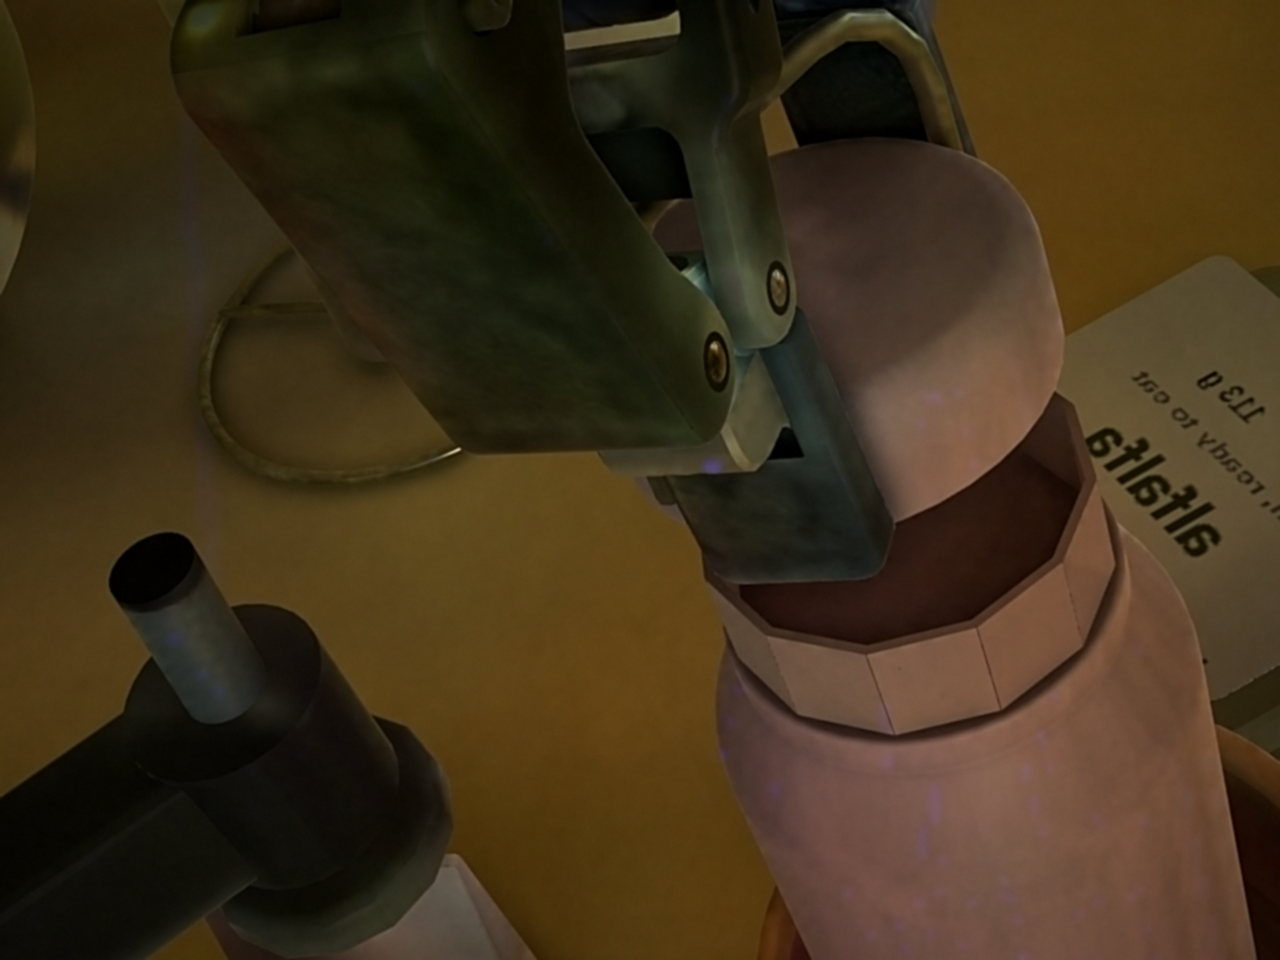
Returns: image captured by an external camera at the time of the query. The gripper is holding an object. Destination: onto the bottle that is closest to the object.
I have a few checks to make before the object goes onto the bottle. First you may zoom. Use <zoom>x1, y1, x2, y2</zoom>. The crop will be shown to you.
<zoom>520, 0, 1280, 760</zoom>
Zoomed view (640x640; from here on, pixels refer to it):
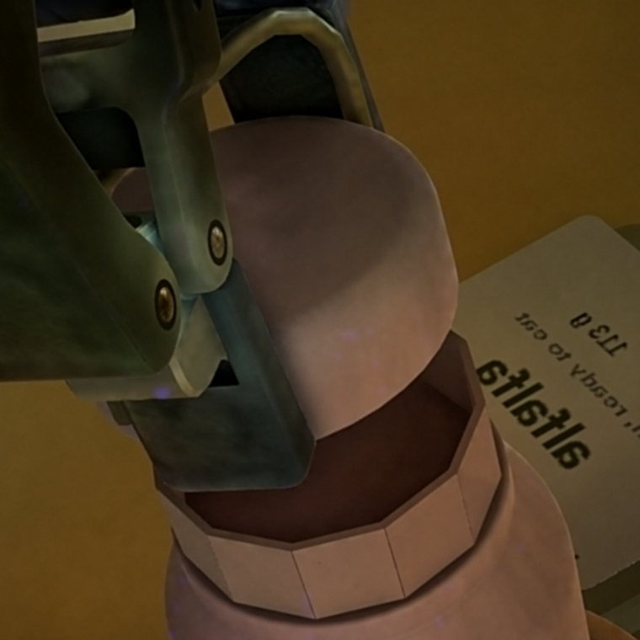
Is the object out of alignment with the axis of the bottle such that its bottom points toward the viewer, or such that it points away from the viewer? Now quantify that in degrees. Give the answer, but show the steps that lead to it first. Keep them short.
Bottom at [268, 322]
20 mm back along its center line: [233, 222]
If it were straight, that would be at [237, 228]
The difference has a component of 6.7 px away from the viewer
At about 4.32 px/mm, that's 6.7 / 4.32 = 1.6 mm
Its tail end leans asin(1.6 / 20) = 5° that way, so its bottom points toward the viewer
Answer: 5° toward
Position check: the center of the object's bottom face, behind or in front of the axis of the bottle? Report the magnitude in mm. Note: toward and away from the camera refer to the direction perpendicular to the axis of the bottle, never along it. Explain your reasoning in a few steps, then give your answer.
Bottom at [268, 322], bottle at [311, 413]
Gap along the axis ≈ 10.6 mm
Pushed straight on, it lands at [283, 368]
Its miss has a component of 51.8 px away from the viewer
Scale that way ≈ 4.52 px/mm
Offset = 51.8 / 4.52 = 11.5 mm
Answer: 11.5 mm behind
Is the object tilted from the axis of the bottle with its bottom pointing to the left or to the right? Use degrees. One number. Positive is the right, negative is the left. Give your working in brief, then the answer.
Bottom at [268, 322]
20 mm back along its center line: [233, 222]
If it were straight, that would be at [237, 228]
The difference has a component of 2.3 px to the left
At about 6.79 px/mm, that's 2.3 / 6.79 = 0.3 mm
Its tail end leans asin(0.3 / 20) = 1° that way, so its bottom points to the right
Answer: 1
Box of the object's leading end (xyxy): [88, 200, 459, 460]
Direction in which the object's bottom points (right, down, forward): [0.32, 0.71, 0.63]
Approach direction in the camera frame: [0.29, 0.66, 0.69]
